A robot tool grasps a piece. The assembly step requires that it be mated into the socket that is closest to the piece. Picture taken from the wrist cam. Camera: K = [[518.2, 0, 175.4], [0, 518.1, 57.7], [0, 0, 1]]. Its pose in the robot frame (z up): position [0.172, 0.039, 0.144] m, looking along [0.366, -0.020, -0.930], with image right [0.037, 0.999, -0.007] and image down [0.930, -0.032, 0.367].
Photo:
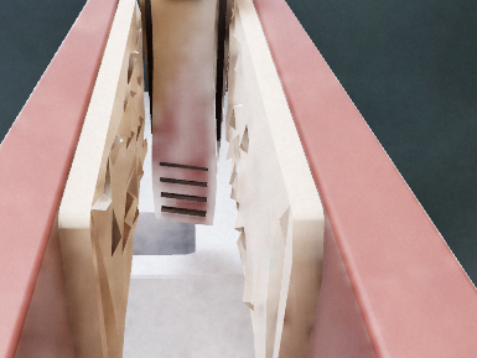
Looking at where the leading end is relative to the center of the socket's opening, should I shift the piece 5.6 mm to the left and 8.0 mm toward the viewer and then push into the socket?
No. That move goes the wrong way. Swing the piece's tail end 15° away from the viewer, pivoting on its leading end. Twist it 8° anticlockwise, as seen from its tail end. Shift the piece 5.6 mm to the left and 8.0 mm away from the viewer. Then slide it straight in.
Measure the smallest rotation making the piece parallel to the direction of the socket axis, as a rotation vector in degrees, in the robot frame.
[0, -15, 0]
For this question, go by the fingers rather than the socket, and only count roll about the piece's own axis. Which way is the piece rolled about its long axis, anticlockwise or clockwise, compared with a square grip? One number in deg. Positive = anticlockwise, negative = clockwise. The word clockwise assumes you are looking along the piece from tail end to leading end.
-9
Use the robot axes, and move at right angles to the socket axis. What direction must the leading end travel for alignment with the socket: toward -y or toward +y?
-y
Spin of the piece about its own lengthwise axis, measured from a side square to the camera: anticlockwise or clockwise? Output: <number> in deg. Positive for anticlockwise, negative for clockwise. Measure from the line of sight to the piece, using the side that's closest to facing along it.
-8
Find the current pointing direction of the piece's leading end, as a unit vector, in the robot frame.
[0.97, -0.03, -0.26]
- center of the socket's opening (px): (155, 232)
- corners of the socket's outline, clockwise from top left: (119, 212), (195, 211), (196, 255), (112, 255)
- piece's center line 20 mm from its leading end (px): (186, 125)
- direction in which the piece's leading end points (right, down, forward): [0.01, 0.80, 0.60]
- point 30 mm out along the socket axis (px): (150, 89)
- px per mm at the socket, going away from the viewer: 3.6
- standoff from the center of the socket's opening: 10.9 mm
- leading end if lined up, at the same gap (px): (154, 184)
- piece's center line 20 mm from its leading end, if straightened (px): (185, 105)
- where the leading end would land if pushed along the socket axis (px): (187, 262)
